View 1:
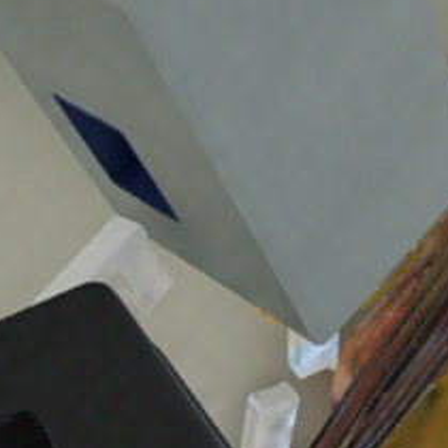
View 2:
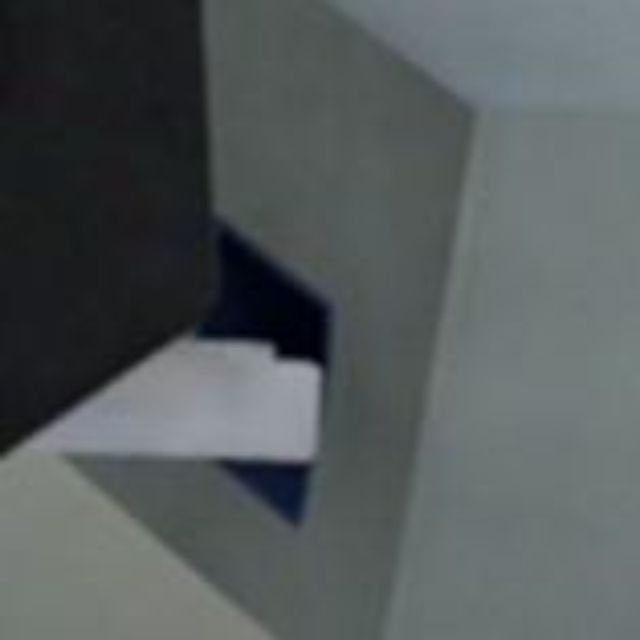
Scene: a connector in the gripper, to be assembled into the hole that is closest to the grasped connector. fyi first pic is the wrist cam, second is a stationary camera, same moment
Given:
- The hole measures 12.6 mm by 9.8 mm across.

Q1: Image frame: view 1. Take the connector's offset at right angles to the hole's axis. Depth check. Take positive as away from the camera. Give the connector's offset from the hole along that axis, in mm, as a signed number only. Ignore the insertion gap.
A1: +5.3

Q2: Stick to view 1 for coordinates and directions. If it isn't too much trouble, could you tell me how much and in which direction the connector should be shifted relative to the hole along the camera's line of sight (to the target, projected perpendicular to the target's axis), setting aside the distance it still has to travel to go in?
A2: 5.3 mm toward the camera

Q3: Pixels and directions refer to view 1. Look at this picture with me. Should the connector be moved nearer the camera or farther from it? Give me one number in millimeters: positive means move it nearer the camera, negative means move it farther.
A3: +5.3 mm

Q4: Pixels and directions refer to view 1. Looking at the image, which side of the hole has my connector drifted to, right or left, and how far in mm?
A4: Right, 7.6 mm
